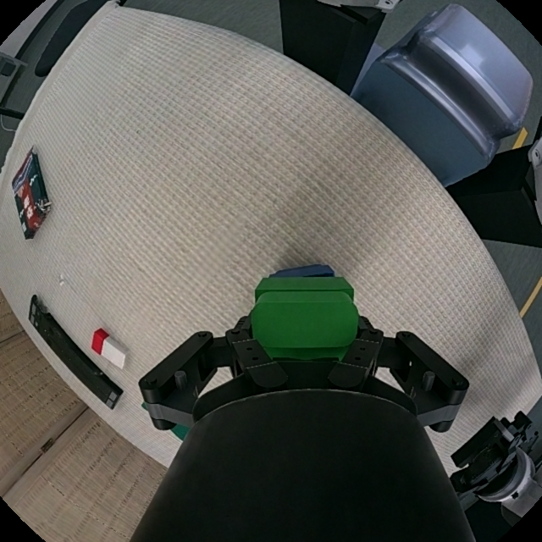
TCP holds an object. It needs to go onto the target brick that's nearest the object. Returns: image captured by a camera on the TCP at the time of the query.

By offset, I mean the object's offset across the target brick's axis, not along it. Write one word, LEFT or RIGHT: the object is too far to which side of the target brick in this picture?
LEFT
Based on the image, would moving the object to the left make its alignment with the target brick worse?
Yes
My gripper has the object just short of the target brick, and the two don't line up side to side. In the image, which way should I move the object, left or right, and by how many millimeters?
Right, 2.5 mm
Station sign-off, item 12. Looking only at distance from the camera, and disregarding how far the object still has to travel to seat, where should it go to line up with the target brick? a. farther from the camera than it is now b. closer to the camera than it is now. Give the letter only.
a
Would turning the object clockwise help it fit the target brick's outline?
No.
